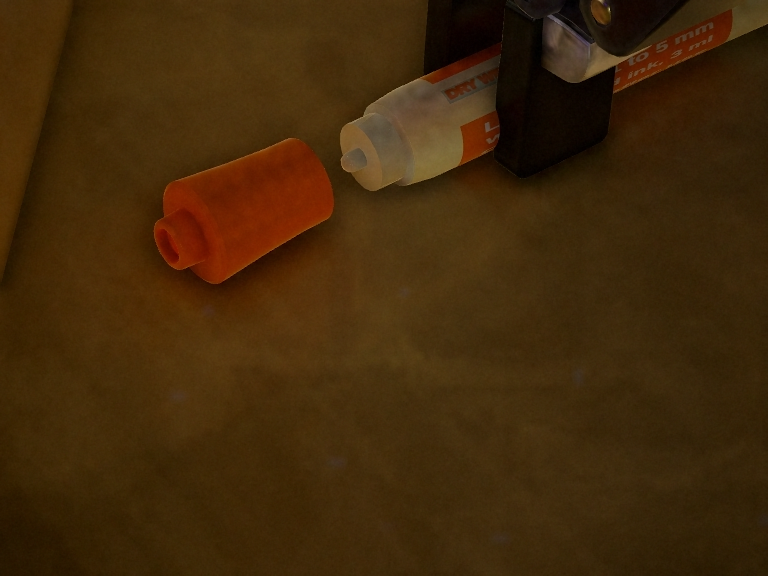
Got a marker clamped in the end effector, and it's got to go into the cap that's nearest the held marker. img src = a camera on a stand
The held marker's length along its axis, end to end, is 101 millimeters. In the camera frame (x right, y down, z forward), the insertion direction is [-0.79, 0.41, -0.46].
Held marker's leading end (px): (342, 165)
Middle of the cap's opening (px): (306, 179)
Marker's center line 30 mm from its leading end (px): (478, 104)
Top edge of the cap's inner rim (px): (289, 142)
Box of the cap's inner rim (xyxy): [282, 142, 330, 216]
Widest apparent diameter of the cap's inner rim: 80 px
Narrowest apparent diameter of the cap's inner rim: 36 px
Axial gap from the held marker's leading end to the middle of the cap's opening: 8.3 mm
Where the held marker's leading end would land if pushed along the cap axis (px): (304, 184)
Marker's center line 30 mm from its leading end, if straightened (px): (475, 102)

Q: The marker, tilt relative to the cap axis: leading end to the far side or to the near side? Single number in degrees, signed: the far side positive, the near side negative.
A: 2

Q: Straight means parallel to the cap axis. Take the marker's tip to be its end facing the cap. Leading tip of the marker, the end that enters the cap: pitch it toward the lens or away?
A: Toward the lens

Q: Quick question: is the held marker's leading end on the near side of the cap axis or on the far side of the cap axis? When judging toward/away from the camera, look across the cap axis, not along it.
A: Far side

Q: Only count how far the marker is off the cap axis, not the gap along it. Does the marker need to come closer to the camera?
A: Yes.

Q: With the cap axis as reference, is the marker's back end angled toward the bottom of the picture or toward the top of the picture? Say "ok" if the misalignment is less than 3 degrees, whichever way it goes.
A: ok

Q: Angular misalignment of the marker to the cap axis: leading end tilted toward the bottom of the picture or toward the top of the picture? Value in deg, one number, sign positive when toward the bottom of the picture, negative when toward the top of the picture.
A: -1

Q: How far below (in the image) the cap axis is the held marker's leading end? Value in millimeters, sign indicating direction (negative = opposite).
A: 0.6
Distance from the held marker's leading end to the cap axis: 1.6 mm
